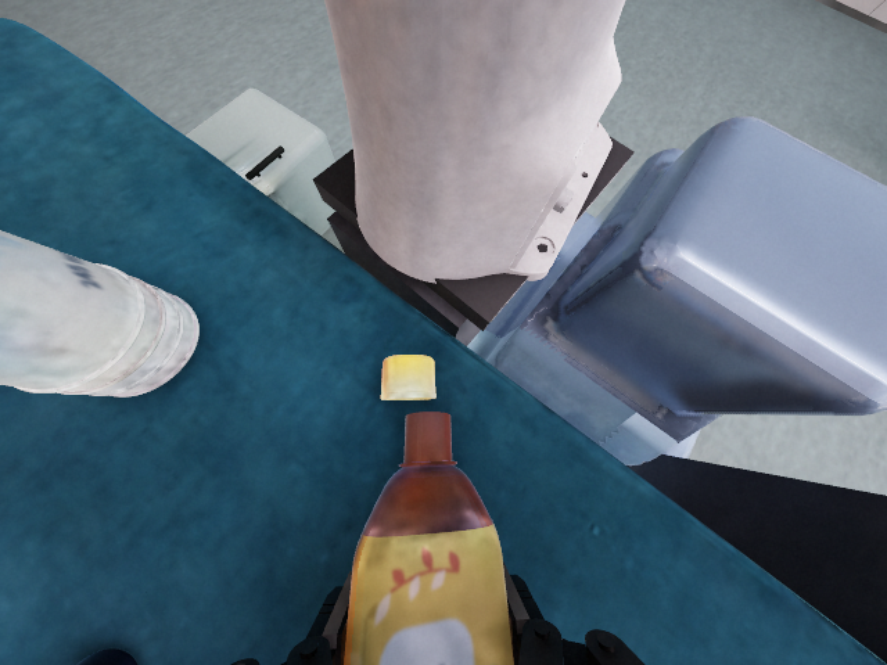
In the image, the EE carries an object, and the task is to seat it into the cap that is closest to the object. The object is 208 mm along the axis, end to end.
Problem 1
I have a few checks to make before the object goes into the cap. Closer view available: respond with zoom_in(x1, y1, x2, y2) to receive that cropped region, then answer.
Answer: zoom_in(310, 330, 560, 580)
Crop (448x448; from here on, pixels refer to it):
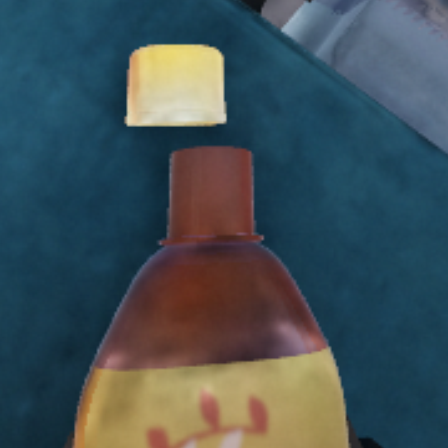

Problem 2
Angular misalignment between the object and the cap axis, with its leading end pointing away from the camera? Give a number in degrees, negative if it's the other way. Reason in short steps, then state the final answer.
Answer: If it were straight, the object would be seen about 91° from end-on
It's seen about 80° from end-on
Its rear end leans 91 - 80 = 11° closer to the camera, so its leading end points farther from the camera
Answer: 11
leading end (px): [211, 153]
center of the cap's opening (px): [176, 124]
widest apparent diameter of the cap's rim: 83 px
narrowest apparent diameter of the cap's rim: 3 px
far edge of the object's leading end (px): [210, 160]
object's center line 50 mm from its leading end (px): [214, 348]
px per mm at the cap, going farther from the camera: 0.2
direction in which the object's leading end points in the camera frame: [-0.04, -0.89, 0.45]
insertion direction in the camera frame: [-0.03, -0.96, 0.27]
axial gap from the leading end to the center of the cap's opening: 9.4 mm
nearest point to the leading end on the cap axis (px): [176, 154]
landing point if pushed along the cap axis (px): [210, 122]
